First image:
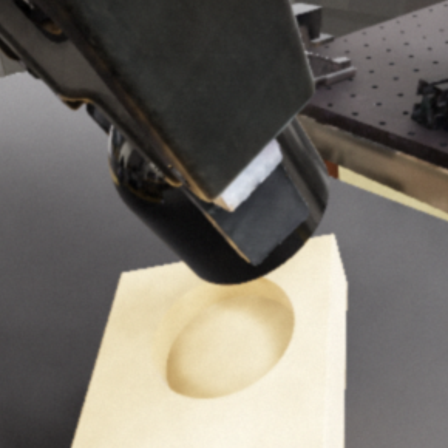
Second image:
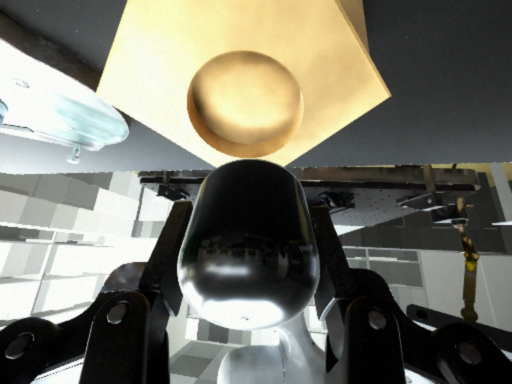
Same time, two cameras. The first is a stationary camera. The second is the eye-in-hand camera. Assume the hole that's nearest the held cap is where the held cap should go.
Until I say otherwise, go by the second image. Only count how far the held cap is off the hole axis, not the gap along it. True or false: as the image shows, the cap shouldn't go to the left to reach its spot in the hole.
False
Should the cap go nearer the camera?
Yes
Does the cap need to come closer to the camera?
Yes.
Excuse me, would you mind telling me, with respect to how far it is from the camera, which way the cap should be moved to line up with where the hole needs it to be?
Nearer the camera
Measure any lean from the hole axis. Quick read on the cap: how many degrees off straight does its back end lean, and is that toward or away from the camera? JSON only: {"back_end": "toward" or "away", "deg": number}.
{"back_end": "toward", "deg": 12.7}
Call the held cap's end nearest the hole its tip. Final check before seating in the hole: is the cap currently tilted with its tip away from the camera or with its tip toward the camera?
It is tilted with its tip 12.7° away from the camera.
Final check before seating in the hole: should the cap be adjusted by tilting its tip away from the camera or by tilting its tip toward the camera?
It should be adjusted by tilting its tip 12.7° toward the camera.
